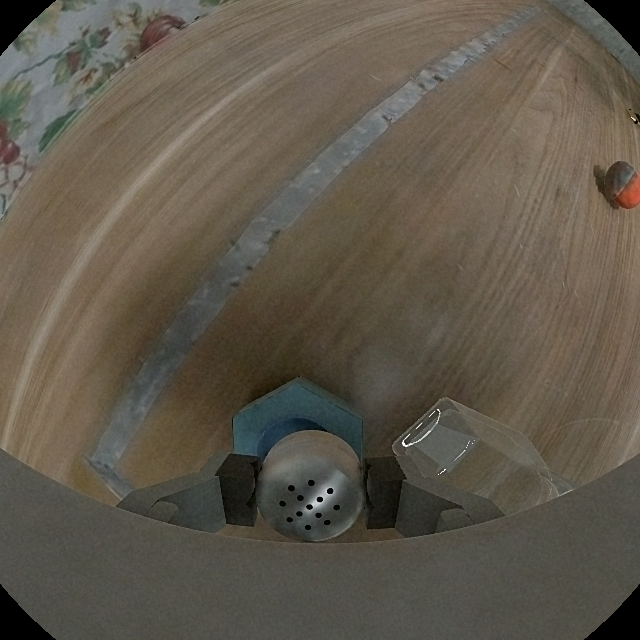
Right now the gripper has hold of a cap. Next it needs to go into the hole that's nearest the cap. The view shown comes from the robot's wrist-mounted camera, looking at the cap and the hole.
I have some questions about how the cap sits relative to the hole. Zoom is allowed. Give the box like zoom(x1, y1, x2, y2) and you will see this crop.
zoom(220, 350, 430, 560)
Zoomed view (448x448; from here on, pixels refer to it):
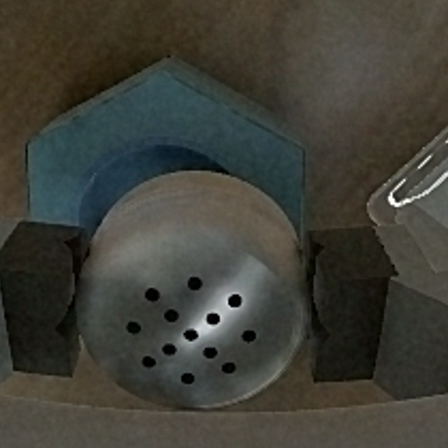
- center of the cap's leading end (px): [196, 269]
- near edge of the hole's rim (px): [173, 145]
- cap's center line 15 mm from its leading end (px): [193, 309]
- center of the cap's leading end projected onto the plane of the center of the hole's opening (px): [199, 214]
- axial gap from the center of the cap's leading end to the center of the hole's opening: 25 mm
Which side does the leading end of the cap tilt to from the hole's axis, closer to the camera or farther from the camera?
farther
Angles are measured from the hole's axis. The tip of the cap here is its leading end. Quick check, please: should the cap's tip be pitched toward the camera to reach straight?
Yes
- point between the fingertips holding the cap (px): [195, 265]
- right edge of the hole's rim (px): [249, 235]
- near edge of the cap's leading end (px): [209, 171]
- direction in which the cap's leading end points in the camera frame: [0.00, 0.16, 0.99]
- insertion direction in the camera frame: [-0.01, 0.09, 1.00]
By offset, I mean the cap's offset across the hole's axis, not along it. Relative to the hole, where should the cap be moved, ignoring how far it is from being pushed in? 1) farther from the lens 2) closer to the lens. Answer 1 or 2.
1
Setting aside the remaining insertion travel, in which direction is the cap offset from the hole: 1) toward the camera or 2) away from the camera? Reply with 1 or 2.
1
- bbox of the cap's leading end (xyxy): [92, 170, 301, 356]
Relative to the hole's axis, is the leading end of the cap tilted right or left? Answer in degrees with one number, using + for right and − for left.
1
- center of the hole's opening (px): [163, 225]
